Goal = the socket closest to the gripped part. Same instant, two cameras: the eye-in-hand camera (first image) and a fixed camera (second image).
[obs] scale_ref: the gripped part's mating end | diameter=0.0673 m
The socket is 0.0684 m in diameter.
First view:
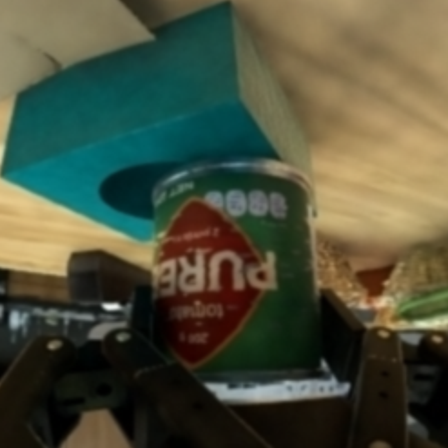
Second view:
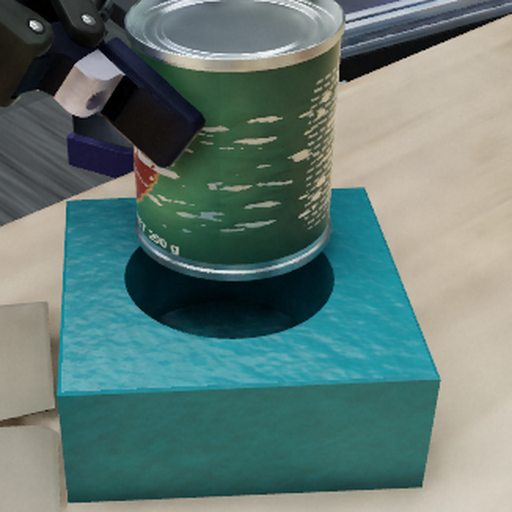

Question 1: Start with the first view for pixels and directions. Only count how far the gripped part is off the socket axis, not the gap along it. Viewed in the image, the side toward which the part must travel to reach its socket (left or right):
Left

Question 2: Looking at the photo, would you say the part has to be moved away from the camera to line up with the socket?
Yes

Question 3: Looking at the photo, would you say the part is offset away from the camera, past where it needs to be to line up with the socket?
No

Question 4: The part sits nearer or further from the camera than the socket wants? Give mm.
Nearer, 7.6 mm.
